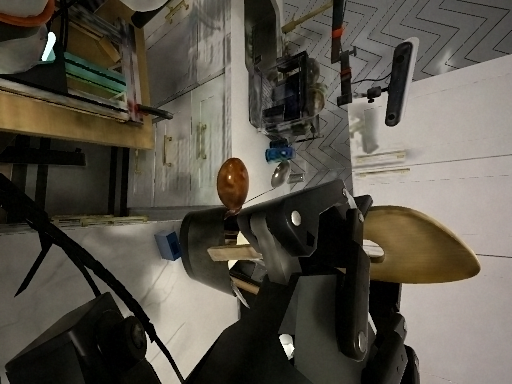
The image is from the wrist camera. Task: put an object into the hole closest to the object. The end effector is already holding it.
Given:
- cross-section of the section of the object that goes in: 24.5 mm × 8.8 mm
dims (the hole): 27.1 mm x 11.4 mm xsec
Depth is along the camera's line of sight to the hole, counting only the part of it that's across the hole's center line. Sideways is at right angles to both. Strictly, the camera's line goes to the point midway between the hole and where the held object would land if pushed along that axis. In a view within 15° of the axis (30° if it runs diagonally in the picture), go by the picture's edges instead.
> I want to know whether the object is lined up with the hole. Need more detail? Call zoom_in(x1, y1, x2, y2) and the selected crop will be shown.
zoom_in(130, 190, 250, 310)
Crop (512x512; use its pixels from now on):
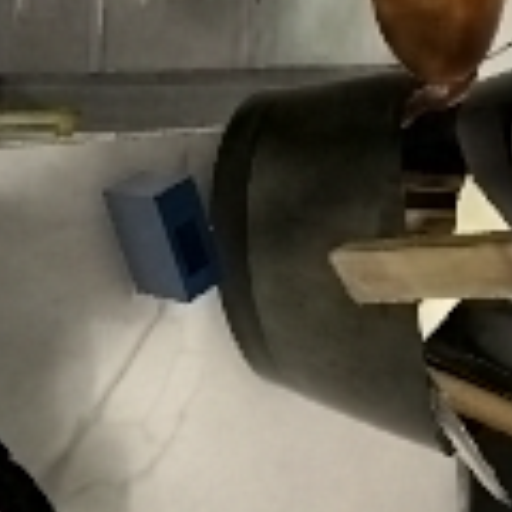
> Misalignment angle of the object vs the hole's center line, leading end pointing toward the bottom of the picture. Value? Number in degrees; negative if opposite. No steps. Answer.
6
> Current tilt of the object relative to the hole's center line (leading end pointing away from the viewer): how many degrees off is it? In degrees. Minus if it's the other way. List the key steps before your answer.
If it were straight, the object would be seen about 47° from end-on
It's seen about 26° from end-on
Its tail end leans 47 - 26 = 21° toward the viewer, so its leading end points away from the viewer
So: 21
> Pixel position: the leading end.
(348, 272)
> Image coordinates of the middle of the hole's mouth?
(192, 246)
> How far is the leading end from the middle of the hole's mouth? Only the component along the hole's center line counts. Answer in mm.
Unclear from this far: roughly 94 to 137 mm. A closer look would settle it.
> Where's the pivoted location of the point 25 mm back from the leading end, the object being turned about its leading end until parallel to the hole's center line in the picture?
(393, 280)
